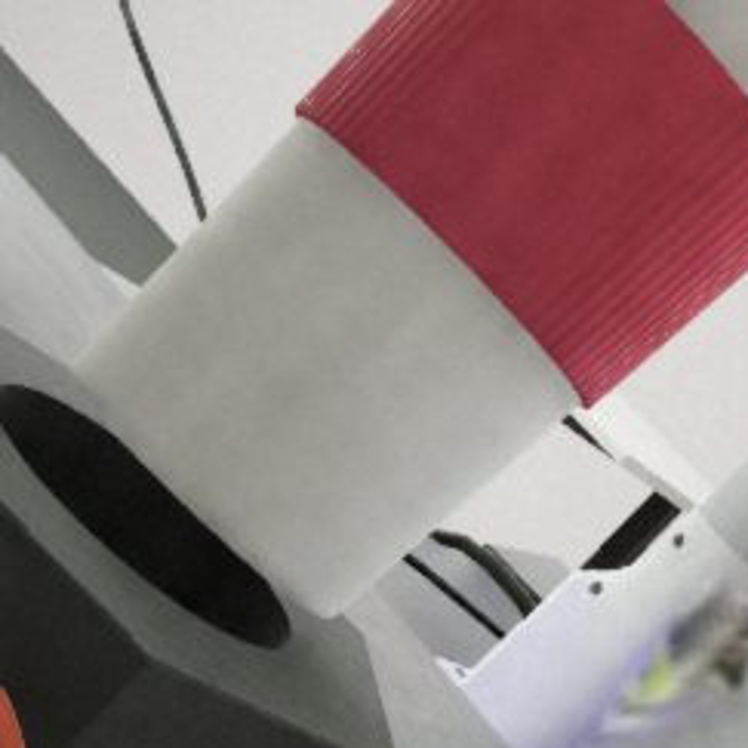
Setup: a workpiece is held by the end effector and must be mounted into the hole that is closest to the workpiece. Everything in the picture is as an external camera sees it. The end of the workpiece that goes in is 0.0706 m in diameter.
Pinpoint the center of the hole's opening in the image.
[147, 516]
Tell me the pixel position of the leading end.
[198, 497]
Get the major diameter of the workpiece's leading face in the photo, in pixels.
363 px
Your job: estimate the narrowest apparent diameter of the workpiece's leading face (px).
30 px
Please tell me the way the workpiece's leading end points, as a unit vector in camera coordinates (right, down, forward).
[-0.70, 0.70, -0.13]
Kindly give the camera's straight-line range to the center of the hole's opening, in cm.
41.2 cm
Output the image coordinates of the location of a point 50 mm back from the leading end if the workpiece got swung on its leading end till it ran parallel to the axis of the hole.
[382, 306]
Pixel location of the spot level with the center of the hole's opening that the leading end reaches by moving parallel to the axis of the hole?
[164, 532]
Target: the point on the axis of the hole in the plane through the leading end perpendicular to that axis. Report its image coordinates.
[181, 480]
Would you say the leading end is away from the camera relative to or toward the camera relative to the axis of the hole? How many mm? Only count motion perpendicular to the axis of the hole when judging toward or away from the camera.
Can't tell exactly from this view: probably between 7.0 mm toward and 3.0 mm away. A closer look or another angle would help.
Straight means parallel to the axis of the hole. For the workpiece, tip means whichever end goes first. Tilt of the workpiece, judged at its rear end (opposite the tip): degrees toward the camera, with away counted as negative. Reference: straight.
-7.9°
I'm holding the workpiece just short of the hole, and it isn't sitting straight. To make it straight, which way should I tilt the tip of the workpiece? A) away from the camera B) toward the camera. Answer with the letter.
A
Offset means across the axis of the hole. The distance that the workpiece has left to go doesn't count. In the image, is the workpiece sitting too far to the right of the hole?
Yes
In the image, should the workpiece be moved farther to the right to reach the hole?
No
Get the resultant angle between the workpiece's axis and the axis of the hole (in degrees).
8.2°
